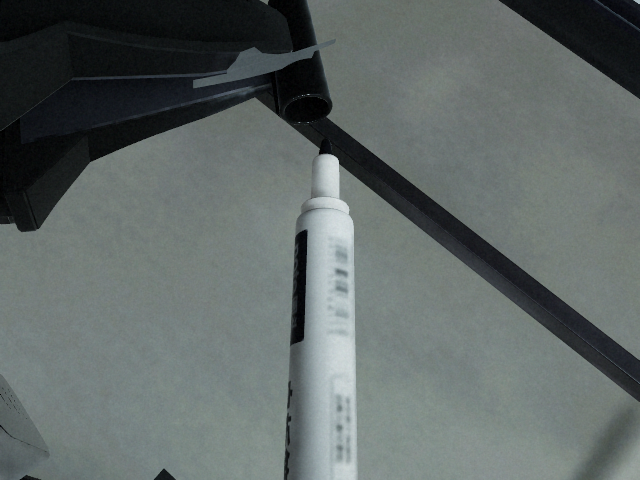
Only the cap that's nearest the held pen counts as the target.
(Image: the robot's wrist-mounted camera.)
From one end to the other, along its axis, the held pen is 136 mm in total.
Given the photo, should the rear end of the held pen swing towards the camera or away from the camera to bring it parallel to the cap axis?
away

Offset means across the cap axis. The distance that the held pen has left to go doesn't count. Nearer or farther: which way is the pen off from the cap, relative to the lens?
Farther

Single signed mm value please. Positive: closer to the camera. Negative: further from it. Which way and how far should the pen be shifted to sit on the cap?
10

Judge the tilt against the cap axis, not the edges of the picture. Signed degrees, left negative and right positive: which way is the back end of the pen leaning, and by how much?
-9.5°

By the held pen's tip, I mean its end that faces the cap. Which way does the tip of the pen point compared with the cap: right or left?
Right
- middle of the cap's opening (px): [306, 110]
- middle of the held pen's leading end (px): [325, 139]
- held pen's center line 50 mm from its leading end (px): [323, 307]
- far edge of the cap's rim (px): [308, 122]
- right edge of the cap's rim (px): [328, 106]
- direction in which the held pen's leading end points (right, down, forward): [0.02, -0.89, 0.46]
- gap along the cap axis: 0.4 cm
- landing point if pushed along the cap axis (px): [323, 126]
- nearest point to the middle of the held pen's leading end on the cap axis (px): [308, 124]
